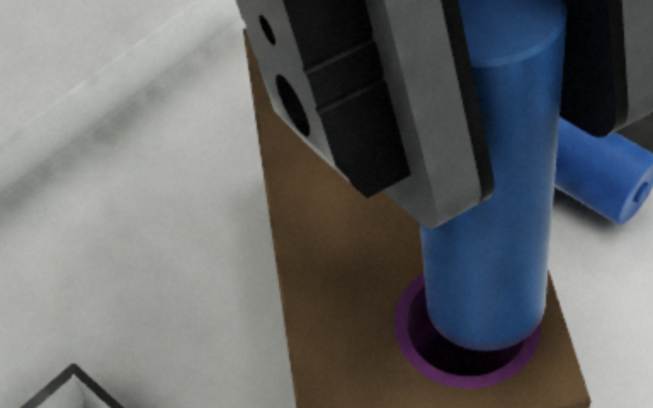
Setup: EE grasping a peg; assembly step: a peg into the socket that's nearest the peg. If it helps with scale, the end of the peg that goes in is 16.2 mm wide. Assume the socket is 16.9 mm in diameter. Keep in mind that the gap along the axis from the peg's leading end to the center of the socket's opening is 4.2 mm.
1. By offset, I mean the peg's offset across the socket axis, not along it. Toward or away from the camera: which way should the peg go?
Toward the camera
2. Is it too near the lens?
No
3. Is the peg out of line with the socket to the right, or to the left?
right
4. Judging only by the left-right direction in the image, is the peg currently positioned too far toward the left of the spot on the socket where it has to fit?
No
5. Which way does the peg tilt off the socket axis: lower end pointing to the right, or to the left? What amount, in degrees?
3° right
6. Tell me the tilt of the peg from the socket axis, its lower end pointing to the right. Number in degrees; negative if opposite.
3
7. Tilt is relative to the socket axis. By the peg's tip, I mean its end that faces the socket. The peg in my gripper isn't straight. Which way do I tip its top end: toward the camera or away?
Toward the camera.
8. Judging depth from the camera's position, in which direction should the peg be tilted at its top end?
Toward the camera's position
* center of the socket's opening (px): (467, 322)
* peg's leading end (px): (485, 303)
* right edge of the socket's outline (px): (528, 326)
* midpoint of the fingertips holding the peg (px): (488, 80)
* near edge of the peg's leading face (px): (482, 353)
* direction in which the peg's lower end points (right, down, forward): [0.08, 0.61, 0.78]
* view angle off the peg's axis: 36°
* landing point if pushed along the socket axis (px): (484, 319)
